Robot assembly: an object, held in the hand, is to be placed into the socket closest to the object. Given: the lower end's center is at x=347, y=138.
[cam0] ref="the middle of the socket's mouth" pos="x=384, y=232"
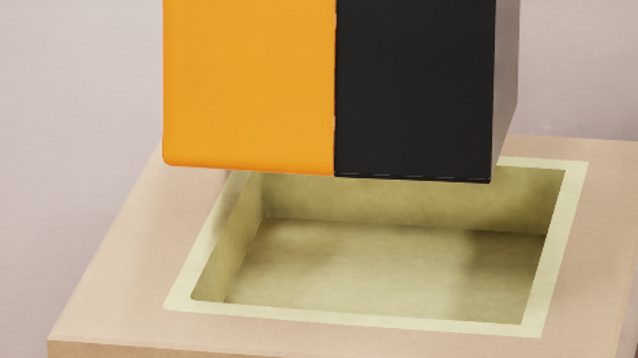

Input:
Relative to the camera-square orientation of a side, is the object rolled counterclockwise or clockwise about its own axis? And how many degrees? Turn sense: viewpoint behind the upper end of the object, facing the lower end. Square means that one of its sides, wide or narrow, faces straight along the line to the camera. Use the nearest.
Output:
Clockwise, 7°

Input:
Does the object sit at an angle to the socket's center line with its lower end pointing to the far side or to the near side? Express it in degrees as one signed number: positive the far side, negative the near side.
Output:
-11

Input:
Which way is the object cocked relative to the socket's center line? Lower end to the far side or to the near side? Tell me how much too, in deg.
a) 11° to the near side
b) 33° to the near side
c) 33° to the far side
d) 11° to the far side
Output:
a

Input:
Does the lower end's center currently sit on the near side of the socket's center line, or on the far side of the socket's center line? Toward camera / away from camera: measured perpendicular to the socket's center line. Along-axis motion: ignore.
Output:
Far side

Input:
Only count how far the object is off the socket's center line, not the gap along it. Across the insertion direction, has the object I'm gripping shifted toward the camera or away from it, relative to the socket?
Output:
It has shifted away from the camera.

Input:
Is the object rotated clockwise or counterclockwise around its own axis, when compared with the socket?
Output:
Counterclockwise

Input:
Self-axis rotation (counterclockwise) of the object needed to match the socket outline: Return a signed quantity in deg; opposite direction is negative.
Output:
-3
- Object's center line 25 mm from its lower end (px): x=349, y=16
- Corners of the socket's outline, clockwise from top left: x=262, y=150, x=566, y=169, x=520, y=325, x=187, y=301
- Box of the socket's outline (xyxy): [187, 150, 566, 325]
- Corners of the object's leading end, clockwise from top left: x=220, y=96, x=517, y=108, x=490, y=186, x=161, y=172
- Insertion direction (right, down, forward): [0.03, 0.89, 0.46]
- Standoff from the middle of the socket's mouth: 19 mm
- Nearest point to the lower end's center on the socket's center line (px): x=383, y=148
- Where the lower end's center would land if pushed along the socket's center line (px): x=349, y=222
